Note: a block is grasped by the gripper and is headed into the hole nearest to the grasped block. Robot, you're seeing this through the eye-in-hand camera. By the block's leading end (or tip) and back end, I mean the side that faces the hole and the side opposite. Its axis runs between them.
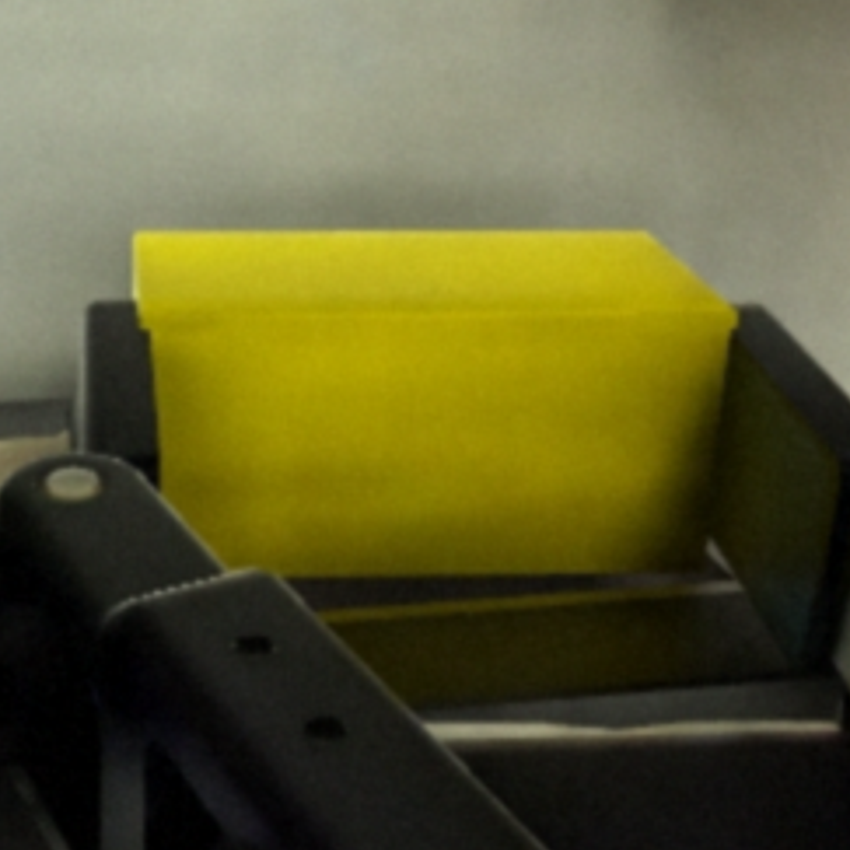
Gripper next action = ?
Roll the block 7 degrees counterclockwise, as seen from its back end. Then slide it straight in.
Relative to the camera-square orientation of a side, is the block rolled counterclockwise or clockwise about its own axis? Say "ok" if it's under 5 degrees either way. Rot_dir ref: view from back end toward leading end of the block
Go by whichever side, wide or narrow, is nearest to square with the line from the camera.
Counterclockwise
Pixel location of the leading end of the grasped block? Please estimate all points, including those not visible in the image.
(400, 515)
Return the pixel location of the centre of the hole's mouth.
(401, 533)
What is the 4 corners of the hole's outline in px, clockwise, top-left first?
(101, 491), (607, 461), (737, 580), (141, 624)
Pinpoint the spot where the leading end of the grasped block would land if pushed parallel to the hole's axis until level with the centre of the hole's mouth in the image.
(399, 532)
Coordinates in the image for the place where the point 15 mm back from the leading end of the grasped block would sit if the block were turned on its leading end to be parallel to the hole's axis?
(406, 389)
